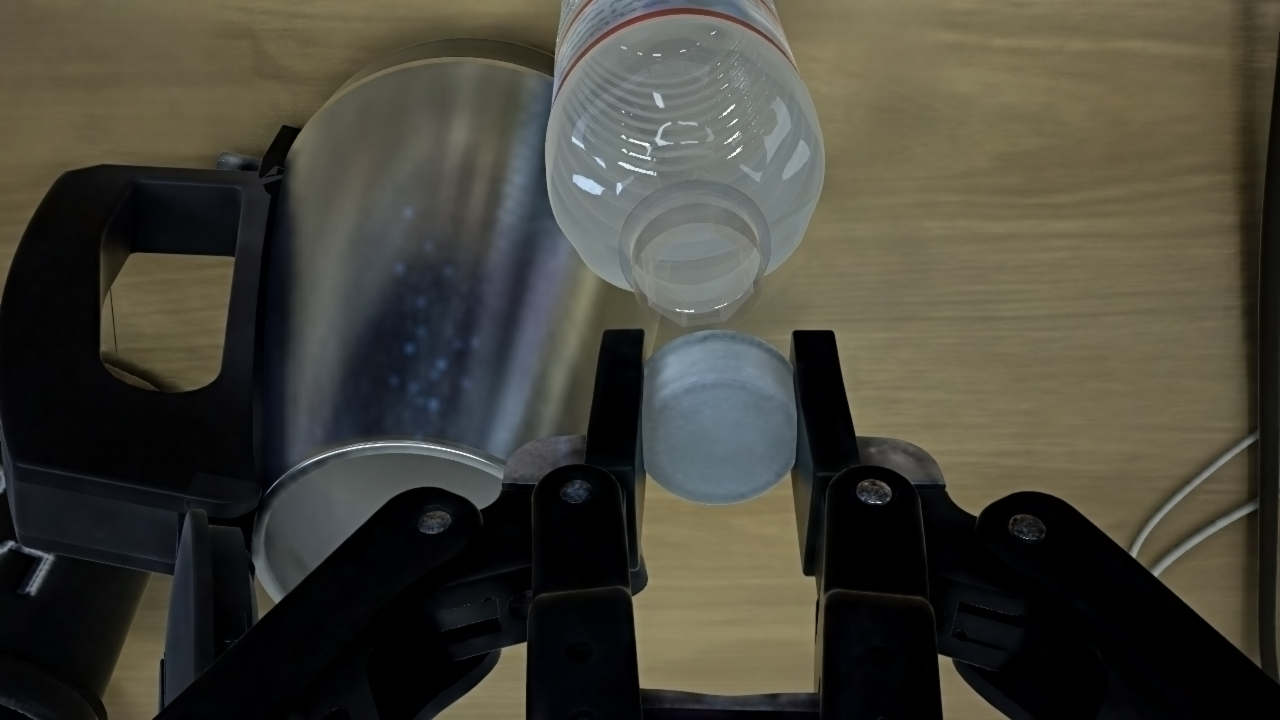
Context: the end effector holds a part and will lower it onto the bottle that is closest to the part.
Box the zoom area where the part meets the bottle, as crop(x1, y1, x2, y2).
crop(610, 140, 940, 470)
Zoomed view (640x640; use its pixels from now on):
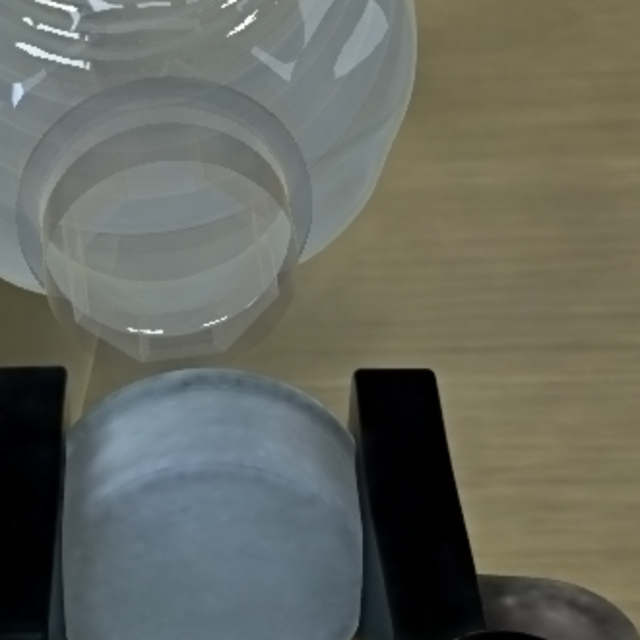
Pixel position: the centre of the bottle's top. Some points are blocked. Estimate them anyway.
[172, 274]
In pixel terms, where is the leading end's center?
[206, 507]
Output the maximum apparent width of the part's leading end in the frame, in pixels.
331 px
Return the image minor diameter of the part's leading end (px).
268 px
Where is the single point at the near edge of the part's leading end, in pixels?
[188, 367]
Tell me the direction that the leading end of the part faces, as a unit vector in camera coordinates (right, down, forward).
[0.04, -0.55, 0.84]
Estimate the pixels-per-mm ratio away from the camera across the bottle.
8.5
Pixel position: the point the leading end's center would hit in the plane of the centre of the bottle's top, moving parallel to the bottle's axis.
[180, 310]
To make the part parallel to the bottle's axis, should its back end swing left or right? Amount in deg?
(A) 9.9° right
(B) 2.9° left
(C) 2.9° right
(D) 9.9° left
C
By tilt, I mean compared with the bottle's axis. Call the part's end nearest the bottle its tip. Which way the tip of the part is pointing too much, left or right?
It points too much to the right.
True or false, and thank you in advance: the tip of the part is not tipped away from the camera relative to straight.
False
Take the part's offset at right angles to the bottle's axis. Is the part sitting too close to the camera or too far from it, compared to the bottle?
Too far
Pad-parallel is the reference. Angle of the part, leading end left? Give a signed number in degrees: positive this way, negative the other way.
0.4
